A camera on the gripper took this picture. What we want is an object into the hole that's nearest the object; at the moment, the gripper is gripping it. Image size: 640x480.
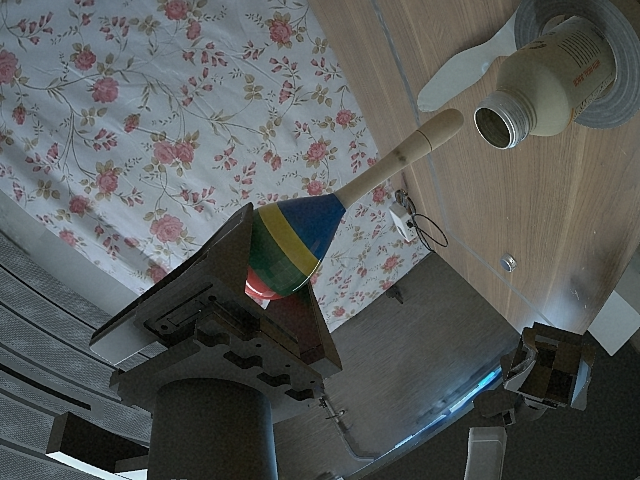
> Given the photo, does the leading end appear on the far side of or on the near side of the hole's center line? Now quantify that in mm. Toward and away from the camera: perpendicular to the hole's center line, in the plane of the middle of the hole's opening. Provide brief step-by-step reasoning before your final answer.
Leading end at (460, 114), hole at (491, 128)
Gap along the axis ≈ 8.6 mm
Pushed straight in, it lands at (469, 108)
Its miss has a component of 6.3 px to the far side
Scale that way ≈ 0.84 px/mm
Offset = 6.3 / 0.84 = 7.5 mm
So: far side, 7.5 mm
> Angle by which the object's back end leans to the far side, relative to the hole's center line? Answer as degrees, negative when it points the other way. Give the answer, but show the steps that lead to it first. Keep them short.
If it were straight, the object would be seen about 57° from end-on
It's seen about 61° from end-on
Its back end leans 61 - 57 = 4° to the far side, so its leading end points to the near side
So: 4
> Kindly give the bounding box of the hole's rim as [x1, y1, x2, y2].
[475, 108, 509, 147]
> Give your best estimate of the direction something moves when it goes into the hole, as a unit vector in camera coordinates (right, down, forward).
[0.80, -0.60, 0.01]
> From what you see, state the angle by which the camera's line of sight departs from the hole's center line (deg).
54 deg
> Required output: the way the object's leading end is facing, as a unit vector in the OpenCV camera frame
[0.80, -0.59, -0.06]
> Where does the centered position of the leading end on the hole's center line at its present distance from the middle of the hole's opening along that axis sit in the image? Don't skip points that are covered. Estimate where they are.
(483, 134)
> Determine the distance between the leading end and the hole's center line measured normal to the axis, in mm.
20.9 mm
